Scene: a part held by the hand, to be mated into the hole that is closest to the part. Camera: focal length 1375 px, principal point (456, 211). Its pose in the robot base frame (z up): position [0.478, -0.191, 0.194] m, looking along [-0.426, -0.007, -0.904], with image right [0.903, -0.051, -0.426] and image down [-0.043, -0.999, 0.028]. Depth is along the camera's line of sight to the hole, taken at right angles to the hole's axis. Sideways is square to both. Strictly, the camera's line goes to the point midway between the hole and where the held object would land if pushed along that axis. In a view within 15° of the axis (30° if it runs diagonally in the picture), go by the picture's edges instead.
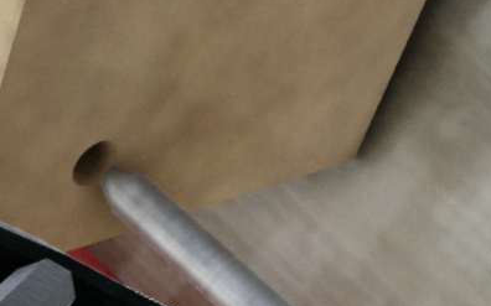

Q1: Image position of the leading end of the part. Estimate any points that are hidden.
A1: (108, 174)
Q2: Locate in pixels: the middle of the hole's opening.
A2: (94, 163)
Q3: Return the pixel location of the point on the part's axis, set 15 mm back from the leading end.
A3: (192, 250)
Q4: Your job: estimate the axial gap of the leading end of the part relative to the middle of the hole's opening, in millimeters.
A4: 0
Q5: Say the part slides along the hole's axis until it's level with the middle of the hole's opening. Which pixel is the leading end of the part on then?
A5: (105, 172)
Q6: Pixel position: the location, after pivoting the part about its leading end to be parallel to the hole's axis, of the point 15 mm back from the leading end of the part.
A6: (191, 247)
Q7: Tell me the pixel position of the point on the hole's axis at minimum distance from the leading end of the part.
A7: (97, 165)
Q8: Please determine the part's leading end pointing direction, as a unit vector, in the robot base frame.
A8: [-0.76, 0.65, 0.05]
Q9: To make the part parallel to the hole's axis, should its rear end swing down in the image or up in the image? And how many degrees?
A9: 1° up
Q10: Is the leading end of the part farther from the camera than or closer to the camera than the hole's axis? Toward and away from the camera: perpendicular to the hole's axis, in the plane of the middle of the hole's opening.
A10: Farther
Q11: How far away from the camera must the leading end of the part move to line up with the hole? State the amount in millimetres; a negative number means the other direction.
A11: -3
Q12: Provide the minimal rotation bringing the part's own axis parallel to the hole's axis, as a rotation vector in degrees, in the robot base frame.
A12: [-2, -2, 2]
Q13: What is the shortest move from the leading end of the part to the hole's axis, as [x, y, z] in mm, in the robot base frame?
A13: [0.9, 1.1, 3.0]
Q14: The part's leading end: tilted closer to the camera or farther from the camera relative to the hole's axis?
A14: Closer
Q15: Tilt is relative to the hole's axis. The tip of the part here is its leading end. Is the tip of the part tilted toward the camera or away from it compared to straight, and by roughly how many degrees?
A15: Toward the camera, 3°
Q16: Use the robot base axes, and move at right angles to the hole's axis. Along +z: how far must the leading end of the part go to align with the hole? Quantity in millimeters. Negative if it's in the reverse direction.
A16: 3
